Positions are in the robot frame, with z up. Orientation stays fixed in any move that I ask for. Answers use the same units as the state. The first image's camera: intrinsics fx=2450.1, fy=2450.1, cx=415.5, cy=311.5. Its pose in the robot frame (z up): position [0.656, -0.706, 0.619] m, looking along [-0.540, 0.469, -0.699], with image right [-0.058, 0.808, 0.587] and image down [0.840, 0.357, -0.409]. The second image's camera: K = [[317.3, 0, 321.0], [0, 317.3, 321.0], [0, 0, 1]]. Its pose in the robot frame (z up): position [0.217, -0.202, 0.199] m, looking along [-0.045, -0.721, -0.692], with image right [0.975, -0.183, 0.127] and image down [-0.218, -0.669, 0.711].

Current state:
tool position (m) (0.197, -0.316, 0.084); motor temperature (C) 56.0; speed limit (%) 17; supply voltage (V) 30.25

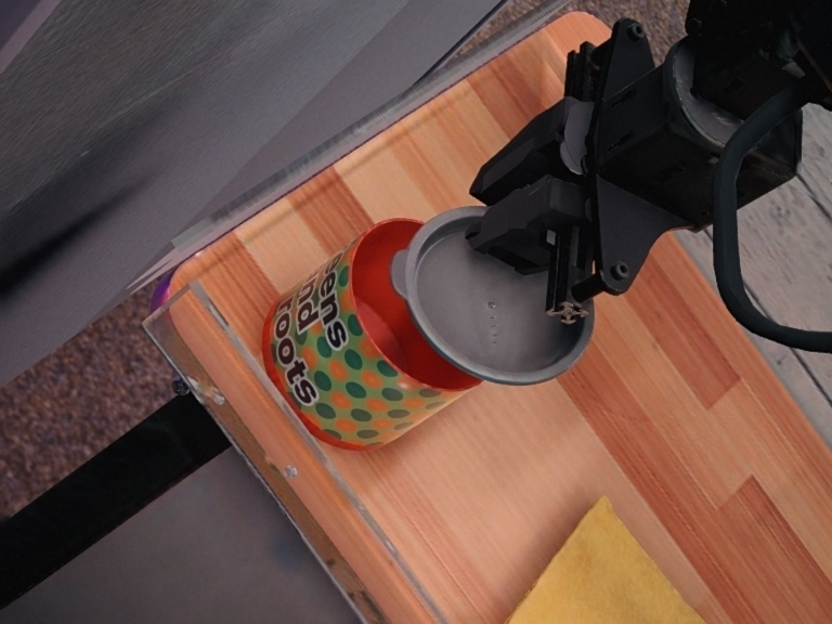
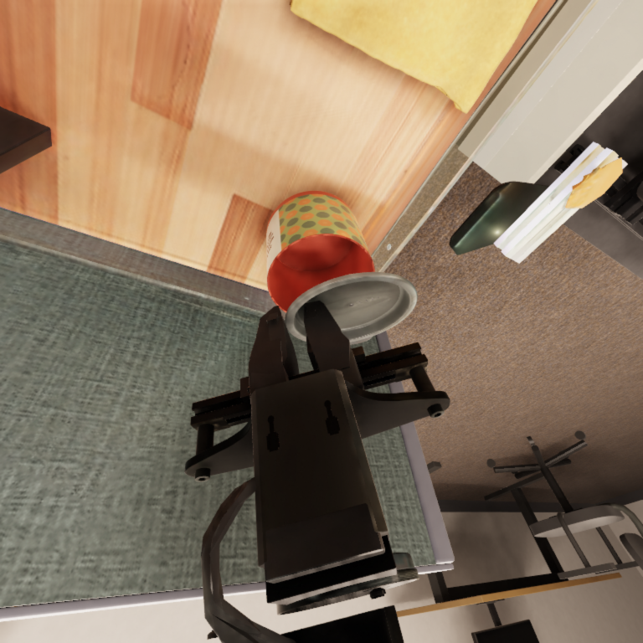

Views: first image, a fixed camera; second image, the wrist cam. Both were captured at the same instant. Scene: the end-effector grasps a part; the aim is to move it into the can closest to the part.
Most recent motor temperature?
56.0 C
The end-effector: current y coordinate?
-0.316
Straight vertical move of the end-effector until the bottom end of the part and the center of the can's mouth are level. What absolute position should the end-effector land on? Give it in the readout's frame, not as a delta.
(0.197, -0.316, 0.055)
